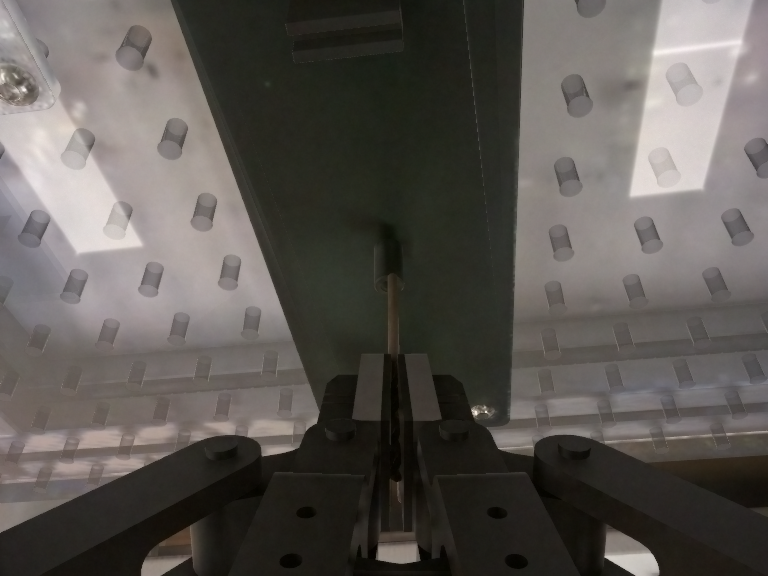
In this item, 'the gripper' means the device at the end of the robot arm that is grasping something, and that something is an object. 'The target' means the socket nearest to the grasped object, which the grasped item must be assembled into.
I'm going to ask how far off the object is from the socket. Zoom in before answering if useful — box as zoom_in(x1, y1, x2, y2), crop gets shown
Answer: zoom_in(330, 180, 500, 350)
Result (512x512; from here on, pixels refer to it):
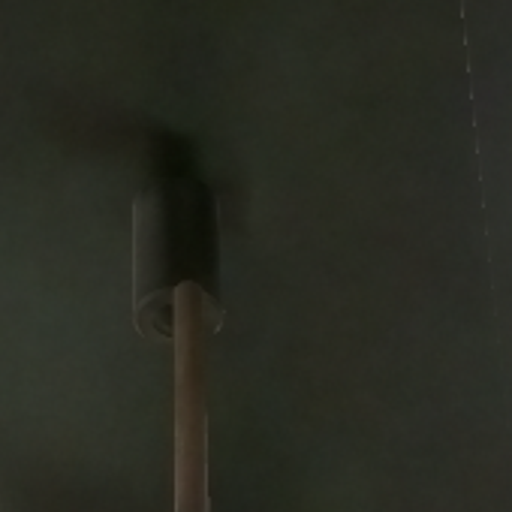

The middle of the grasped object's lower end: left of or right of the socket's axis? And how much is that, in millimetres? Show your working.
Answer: Leading end at [188, 290], socket at [178, 320]
Gap along the axis ≈ 1.5 mm
Pushed straight in, it lands at [188, 277]
Its miss has a component of 11.0 px right
Scale that way ≈ 11.56 px/mm
Offset = 11.0 / 11.56 = 1.0 mm
So: right, 1.0 mm

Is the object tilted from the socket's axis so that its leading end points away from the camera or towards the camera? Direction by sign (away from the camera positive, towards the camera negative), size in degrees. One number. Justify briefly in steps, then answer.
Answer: Leading end at [188, 290]
20 mm back along its center line: [191, 458]
If it were straight, that would be at [192, 478]
The difference has a component of 18.5 px towards the camera
At about 7.83 px/mm, that's 18.5 / 7.83 = 2.4 mm
Its back end leans asin(2.4 / 20) = 7° that way, so its leading end points away from the camera
So: 7

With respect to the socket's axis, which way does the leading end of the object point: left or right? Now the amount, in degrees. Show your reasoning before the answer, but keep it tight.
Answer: Leading end at [188, 290]
20 mm back along its center line: [191, 458]
If it were straight, that would be at [192, 478]
The difference has a component of 1.3 px left
At about 12.8 px/mm, that's 1.3 / 12.8 = 0.1 mm
Its back end leans asin(0.1 / 20) = 0° that way
So: 0°

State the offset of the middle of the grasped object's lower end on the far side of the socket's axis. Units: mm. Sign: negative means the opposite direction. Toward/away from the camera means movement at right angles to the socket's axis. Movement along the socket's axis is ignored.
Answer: -5.5
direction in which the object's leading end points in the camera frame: [0.00, -0.66, 0.75]
